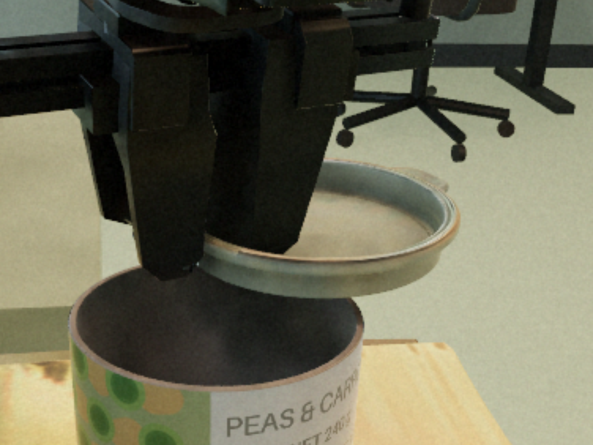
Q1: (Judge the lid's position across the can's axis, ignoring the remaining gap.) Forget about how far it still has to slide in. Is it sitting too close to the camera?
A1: No

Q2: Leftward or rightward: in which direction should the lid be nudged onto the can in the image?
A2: Leftward

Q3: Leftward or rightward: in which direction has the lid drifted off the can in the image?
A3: Rightward
